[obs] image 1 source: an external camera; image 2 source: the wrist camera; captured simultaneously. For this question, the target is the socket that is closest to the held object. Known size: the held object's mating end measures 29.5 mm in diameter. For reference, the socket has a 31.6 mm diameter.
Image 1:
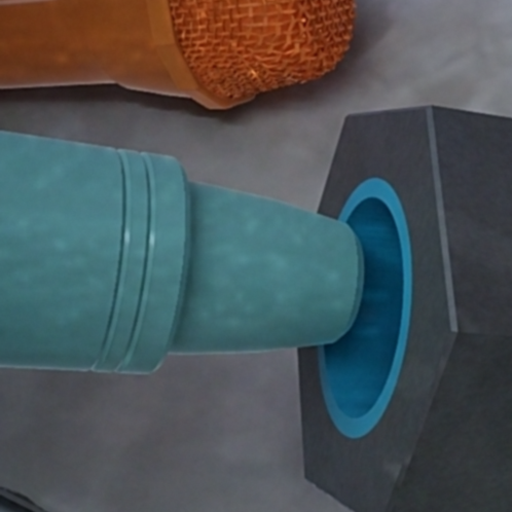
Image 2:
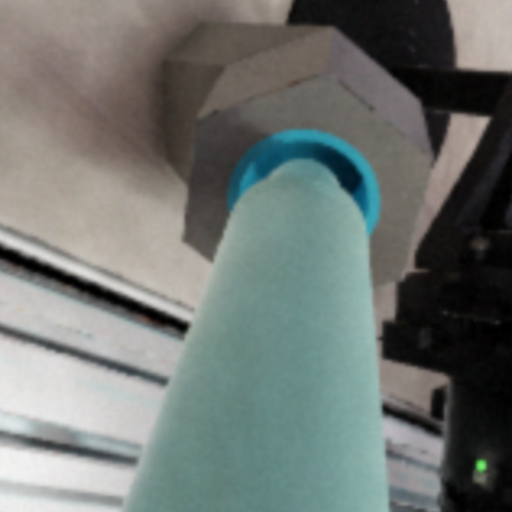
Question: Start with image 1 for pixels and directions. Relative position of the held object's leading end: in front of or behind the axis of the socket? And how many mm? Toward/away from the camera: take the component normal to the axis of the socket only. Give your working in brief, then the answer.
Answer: Image 1: leading end at (345,283), socket at (360,306)
Image 2: leading end at (303,191), socket at (303,202)
Let g be the gap along the axis, d the offset away from image 1's camera, and s the offset downward in image 1
s ≈ -3.1 mm
In image 1 it looks 2.4 mm out along the axis: 0.94 g + 0.35 d = 2.4
In image 2 it looks -0.4 mm across the axis (right is positive): -0.88 d - 0.48 s = -0.4
Solving: g = 1.8 mm, d = 2.1 mm
Answer: behind, 2.1 mm
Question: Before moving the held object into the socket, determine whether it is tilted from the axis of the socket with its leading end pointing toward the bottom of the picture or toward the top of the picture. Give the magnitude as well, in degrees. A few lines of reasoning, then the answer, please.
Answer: Leading end at (345,283)
30 mm back along its center line: (133,261)
If it were straight, that would be at (133,264)
The difference has a component of 2.5 px toward the top of the picture
At about 7.51 px/mm, that's 2.5 / 7.51 = 0.3 mm
Its tail end leans asin(0.3 / 30) = 1° that way, so its leading end points toward the bottom of the picture
Answer: down, 1°
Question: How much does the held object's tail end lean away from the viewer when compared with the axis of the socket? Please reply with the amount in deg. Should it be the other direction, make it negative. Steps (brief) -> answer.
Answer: If it were straight, the held object would be seen about 70° from end-on
It's seen about 70° from end-on
Its tail end leans 70 - 70 = 0°
Answer: 0
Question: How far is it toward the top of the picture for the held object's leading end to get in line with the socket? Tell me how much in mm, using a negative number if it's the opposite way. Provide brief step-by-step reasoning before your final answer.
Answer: Leading end at (345,283), socket at (360,306)
Gap along the axis ≈ 1.8 mm
Pushed straight in, it lands at (357,284)
Its miss has a component of 21.8 px toward the top of the picture
Scale that way ≈ 7.0 px/mm
Offset = 21.8 / 7.0 = 3.1 mm
Answer: -3.1
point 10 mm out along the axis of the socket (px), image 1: (293,301)
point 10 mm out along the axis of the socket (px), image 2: (300,219)
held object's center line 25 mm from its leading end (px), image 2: (297,234)
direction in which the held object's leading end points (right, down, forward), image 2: [0.08, -0.44, 0.89]
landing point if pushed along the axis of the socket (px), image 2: (303,188)
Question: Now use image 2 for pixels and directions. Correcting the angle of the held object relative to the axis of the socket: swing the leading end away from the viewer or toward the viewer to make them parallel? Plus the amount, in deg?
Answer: toward, 1°
